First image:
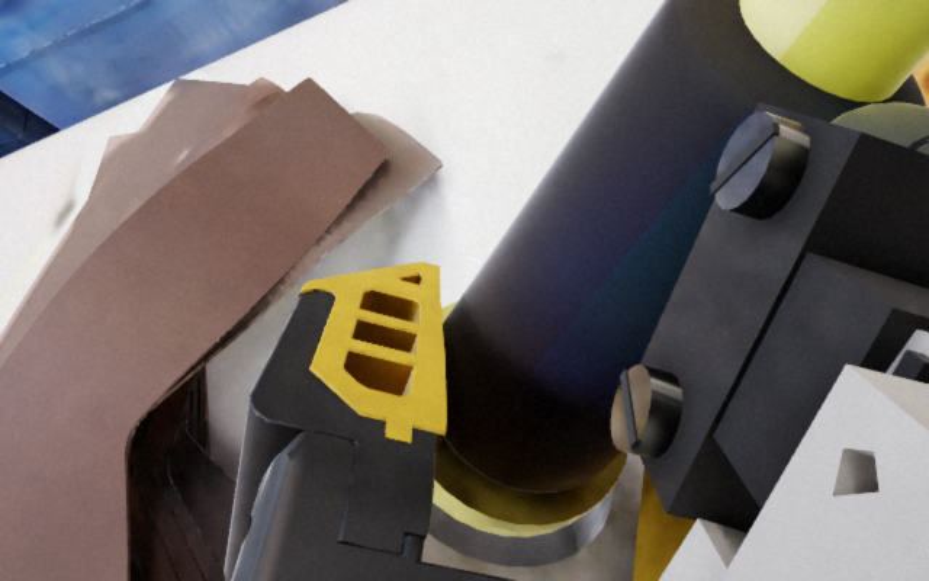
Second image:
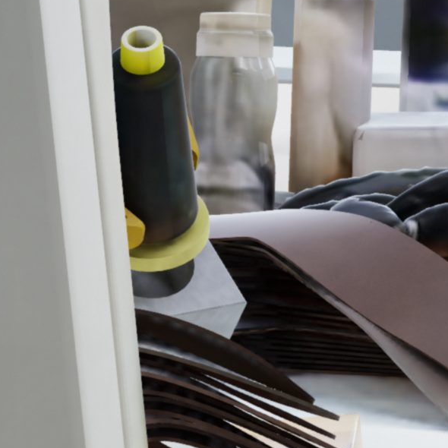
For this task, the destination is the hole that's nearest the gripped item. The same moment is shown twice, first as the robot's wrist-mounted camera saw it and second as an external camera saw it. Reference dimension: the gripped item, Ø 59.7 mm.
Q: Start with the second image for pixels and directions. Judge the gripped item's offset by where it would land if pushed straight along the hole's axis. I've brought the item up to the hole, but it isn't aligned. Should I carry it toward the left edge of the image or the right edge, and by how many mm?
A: The left edge, 2 mm
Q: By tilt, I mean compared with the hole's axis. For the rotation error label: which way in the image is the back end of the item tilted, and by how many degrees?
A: Left, 19°
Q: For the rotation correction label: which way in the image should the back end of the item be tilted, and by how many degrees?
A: Right, 19°
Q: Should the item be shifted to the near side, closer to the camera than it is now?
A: Yes
